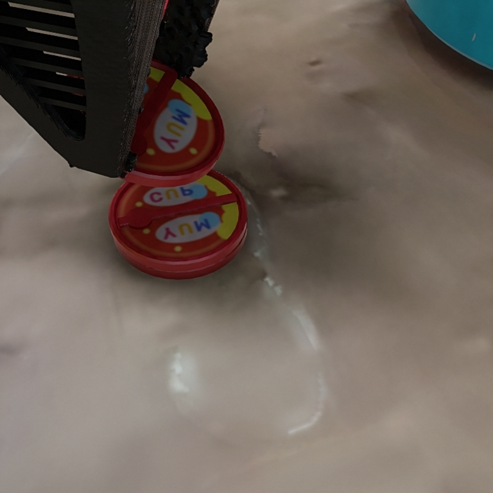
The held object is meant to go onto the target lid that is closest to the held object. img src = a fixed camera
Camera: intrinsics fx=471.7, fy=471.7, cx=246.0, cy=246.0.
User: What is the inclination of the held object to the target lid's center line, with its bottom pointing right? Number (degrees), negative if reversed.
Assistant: -19.1

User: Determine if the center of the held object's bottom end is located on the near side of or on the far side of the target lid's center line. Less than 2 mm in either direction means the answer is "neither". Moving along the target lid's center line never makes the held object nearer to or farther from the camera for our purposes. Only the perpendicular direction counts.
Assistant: far side

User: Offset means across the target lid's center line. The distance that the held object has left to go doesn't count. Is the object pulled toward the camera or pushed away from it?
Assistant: pushed

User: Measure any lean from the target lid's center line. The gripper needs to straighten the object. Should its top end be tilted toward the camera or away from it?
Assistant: away
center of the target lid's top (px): (178, 208)
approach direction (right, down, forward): [-0.07, 0.63, 0.78]
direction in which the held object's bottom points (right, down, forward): [-0.41, 0.49, 0.77]
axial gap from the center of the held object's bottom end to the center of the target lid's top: 34.9 mm
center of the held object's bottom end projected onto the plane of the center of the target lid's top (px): (154, 200)
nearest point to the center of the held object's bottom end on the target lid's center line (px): (173, 129)
